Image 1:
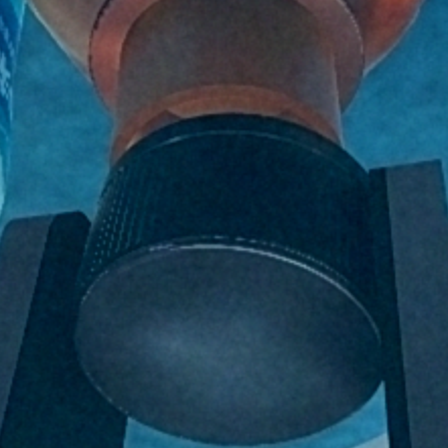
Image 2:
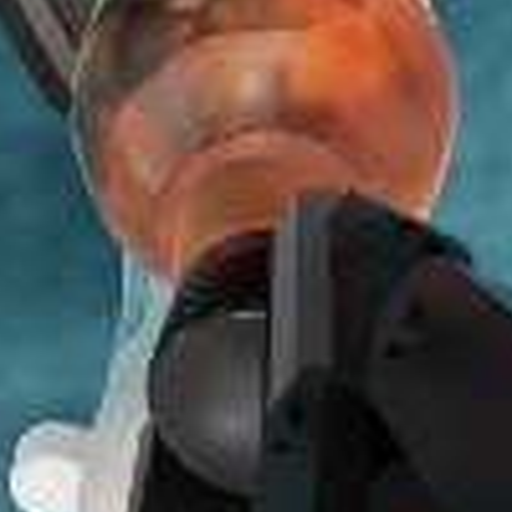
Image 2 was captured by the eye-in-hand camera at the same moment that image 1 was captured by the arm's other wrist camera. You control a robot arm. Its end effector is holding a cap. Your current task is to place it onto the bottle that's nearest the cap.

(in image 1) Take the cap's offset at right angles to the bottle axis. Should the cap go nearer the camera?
Yes
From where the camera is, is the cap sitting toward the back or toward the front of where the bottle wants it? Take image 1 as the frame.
back
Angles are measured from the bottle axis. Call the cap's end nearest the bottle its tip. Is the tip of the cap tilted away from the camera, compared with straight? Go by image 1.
Yes
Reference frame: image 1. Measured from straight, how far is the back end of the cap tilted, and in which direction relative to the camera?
7°, toward the camera
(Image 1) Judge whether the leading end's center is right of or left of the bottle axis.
Right
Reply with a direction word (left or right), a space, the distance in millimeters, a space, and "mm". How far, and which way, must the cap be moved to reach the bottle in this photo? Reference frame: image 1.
left 1.4 mm
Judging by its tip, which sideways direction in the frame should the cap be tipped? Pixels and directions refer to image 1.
Left
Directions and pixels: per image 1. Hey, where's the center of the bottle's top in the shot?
[227, 172]
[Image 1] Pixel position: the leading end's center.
[241, 228]
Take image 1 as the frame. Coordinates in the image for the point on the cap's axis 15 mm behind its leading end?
[229, 339]
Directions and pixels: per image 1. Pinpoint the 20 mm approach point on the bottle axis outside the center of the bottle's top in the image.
[227, 332]
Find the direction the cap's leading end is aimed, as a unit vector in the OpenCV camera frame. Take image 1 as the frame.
[0.07, -0.66, 0.75]
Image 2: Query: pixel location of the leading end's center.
[287, 328]
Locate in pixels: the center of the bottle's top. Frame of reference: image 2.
[266, 299]
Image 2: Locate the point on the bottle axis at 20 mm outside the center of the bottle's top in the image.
[268, 397]
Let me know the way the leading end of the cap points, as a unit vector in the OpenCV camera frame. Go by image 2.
[0.11, -0.45, 0.89]
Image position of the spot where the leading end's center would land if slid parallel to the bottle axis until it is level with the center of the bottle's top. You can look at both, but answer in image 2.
[286, 302]
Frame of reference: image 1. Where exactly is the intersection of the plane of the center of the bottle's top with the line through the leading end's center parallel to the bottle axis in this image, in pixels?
[240, 186]
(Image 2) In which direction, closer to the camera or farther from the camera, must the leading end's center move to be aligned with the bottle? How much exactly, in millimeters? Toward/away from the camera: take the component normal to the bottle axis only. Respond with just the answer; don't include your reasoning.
Closer, 0.5 mm
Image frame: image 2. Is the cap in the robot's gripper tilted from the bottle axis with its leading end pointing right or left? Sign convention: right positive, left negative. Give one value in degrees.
9
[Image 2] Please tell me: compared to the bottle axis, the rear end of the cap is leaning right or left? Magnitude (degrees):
Left, 9°
